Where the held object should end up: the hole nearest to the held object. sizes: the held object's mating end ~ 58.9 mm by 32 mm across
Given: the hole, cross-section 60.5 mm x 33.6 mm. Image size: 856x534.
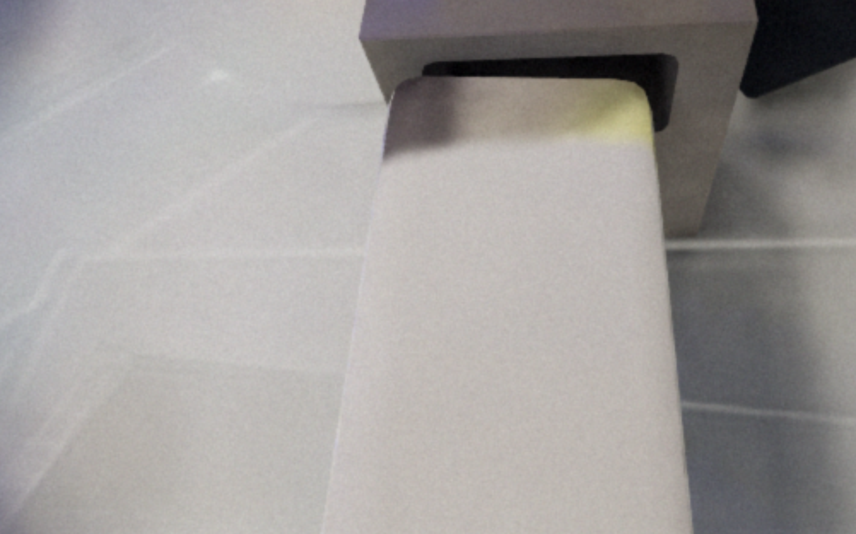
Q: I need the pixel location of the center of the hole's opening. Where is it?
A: (549, 99)

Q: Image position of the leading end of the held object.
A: (519, 109)

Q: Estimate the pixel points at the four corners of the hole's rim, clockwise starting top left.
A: (417, 62), (680, 52), (668, 133), (442, 138)

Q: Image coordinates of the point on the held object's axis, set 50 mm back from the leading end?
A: (514, 311)

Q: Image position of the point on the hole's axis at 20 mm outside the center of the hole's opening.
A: (549, 169)

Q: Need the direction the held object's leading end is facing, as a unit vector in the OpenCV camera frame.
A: [0.04, -0.83, 0.55]

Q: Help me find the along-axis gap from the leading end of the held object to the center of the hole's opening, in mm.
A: 6 mm

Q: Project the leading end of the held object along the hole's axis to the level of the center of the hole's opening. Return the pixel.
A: (519, 91)

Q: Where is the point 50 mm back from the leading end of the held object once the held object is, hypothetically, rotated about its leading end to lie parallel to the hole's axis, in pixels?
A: (512, 312)

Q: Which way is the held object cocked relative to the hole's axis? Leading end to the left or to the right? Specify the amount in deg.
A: left, 0.5°

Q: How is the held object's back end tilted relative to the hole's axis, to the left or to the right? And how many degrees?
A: right, 0.5°

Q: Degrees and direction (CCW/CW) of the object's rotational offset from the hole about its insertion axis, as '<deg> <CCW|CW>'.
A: 5.9 CW

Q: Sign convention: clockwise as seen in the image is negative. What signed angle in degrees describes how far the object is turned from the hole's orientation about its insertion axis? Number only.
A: -5.9

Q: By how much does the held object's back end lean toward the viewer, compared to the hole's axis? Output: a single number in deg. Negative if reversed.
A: 0.5

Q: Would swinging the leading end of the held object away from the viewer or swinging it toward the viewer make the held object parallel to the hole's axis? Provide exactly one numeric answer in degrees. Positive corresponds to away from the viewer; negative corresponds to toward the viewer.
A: -0.5

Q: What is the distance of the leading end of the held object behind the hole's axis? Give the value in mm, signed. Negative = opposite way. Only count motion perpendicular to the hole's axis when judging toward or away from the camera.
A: -3

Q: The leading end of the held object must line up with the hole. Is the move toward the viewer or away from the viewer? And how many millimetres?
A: away, 3 mm
